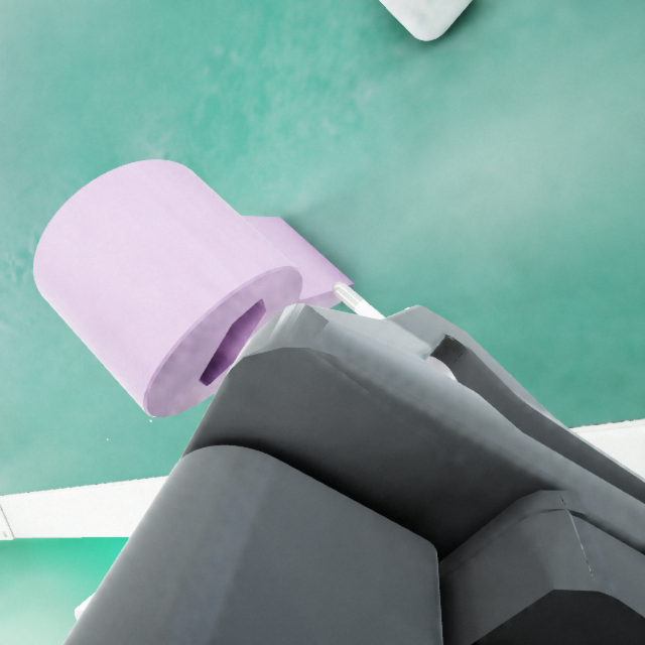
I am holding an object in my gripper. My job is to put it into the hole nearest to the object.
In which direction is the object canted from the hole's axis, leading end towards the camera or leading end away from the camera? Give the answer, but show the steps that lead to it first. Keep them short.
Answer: If it were straight, the object would be seen about 76° from end-on
It's seen about 69° from end-on
Its rear end leans 76 - 69 = 7° towards the camera, so its leading end points away from the camera
Answer: away
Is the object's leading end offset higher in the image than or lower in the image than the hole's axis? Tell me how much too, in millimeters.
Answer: 22.9 mm higher
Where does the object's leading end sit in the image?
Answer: (317, 310)
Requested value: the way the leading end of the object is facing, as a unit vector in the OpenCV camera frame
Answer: [-0.69, -0.65, 0.32]
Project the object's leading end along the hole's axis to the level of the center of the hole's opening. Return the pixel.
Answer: (288, 284)
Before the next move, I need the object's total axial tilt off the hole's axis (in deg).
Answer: 7
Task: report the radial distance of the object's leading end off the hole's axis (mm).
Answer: 23.0
